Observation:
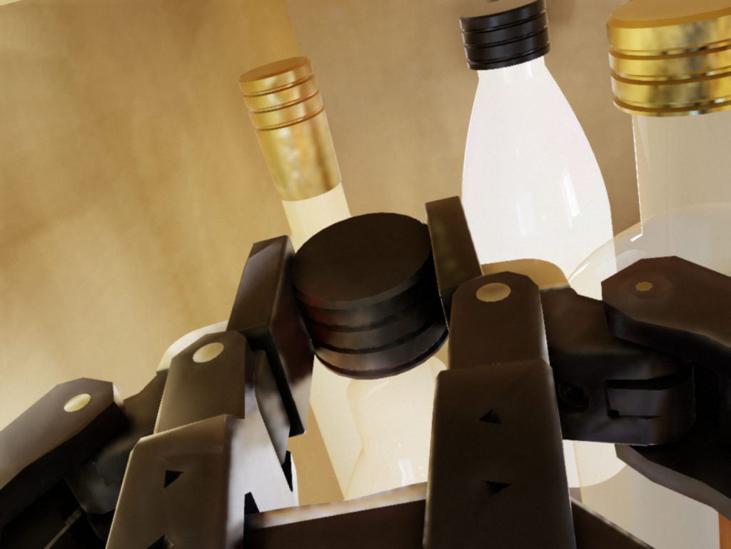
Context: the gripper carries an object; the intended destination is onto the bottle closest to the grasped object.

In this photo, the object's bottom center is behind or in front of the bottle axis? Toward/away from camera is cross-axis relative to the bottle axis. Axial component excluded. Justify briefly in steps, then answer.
Bottom at (382, 327), bottle at (396, 382)
Gap along the axis ≈ 24.8 mm
Pushed straight on, it lands at (409, 421)
Its miss has a component of 40.3 px toward the viewer
Scale that way ≈ 2.62 px/mm
Offset = 40.3 / 2.62 = 15.4 mm
=> In front
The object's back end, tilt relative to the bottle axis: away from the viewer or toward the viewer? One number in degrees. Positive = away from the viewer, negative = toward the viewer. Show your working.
If it were straight, the object would be seen about 60° from end-on
It's seen about 50° from end-on
Its back end leans 60 - 50 = 10° toward the viewer, so its bottom points away from the viewer
=> -10
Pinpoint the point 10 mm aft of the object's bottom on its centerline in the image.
(370, 289)
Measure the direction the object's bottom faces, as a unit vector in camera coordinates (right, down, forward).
[0.24, 0.78, 0.58]
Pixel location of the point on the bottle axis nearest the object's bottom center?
(371, 294)
